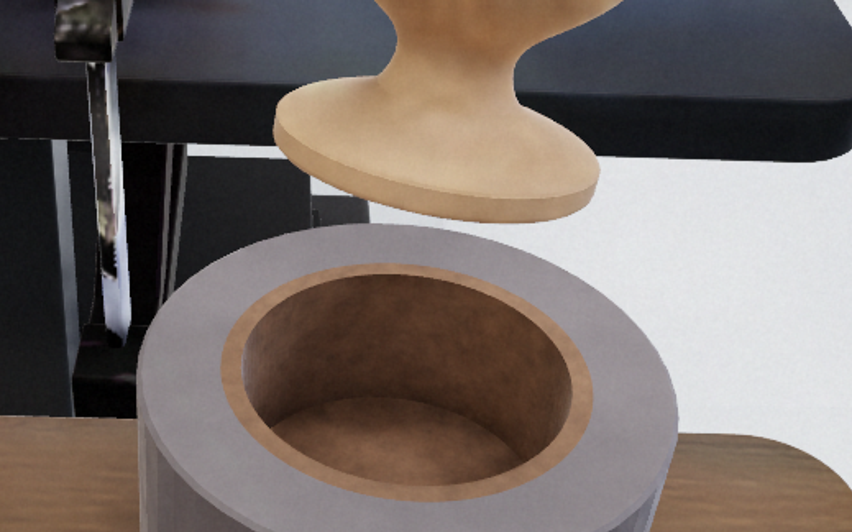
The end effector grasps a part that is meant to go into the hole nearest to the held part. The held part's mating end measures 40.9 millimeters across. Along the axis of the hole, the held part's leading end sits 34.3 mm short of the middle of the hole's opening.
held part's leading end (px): (432, 161)
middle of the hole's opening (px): (405, 370)
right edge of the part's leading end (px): (592, 193)
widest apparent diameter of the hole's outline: 332 px
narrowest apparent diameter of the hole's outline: 209 px
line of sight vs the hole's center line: 51 degrees
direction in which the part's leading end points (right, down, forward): [-0.15, 0.87, 0.48]
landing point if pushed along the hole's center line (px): (404, 371)
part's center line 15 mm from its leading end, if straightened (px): (446, 53)
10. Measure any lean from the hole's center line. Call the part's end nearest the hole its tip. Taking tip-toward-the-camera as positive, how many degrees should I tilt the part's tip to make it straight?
-13 degrees
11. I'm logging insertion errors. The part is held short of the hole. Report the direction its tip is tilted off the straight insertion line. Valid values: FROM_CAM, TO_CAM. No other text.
TO_CAM
